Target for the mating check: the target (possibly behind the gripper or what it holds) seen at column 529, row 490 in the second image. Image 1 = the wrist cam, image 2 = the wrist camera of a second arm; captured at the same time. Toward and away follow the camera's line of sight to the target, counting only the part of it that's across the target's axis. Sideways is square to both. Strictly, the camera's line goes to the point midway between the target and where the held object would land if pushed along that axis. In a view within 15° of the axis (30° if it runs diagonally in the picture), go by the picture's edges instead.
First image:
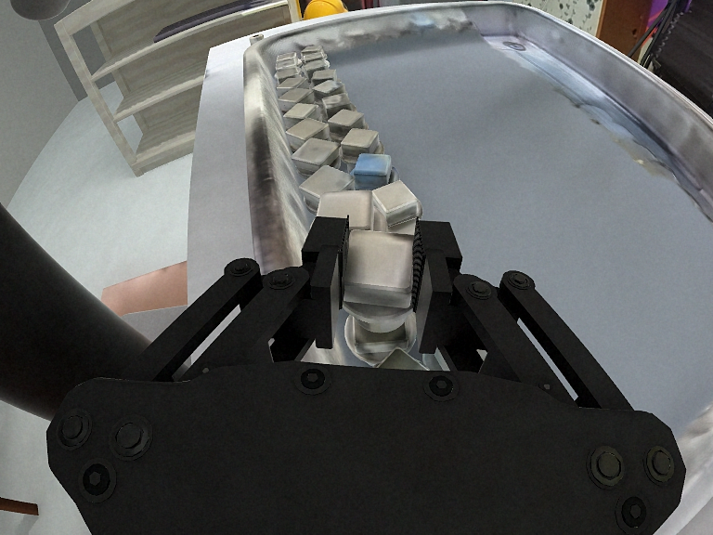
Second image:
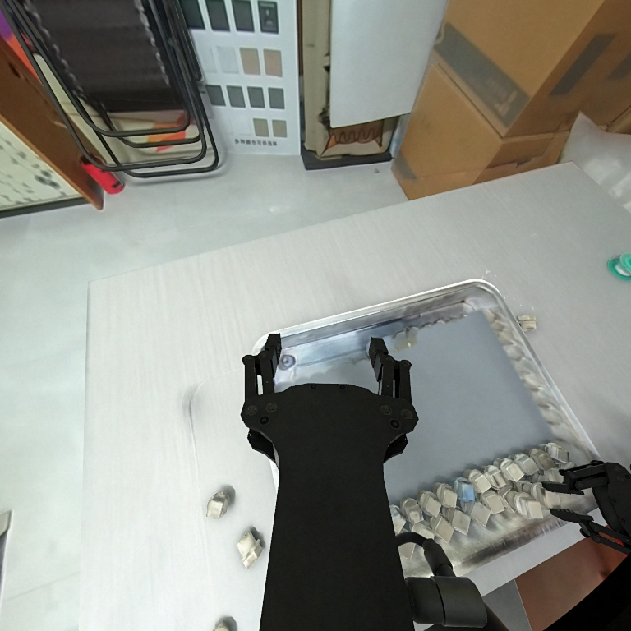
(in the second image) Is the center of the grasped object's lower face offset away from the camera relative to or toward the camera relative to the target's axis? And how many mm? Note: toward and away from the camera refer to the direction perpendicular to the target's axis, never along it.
toward, 2.3 mm

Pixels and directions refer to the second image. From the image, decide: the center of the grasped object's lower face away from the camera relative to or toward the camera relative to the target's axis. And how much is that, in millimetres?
toward, 2.3 mm
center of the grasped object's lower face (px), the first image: (380, 307)
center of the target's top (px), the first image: (379, 318)
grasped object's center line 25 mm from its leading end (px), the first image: (379, 264)
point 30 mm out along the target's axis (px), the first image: (374, 268)
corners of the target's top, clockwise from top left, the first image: (352, 297), (403, 292), (408, 340), (353, 344)
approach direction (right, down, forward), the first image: [0.10, 0.57, 0.82]
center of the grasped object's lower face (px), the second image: (530, 491)
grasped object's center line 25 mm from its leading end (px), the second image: (549, 498)
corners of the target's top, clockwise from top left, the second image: (520, 483), (533, 482), (538, 498), (525, 499)
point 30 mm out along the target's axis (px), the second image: (552, 500)
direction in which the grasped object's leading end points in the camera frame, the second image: [-0.03, 0.39, 0.92]
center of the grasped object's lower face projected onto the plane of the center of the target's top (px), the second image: (527, 490)
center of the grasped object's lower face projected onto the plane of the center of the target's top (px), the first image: (381, 312)
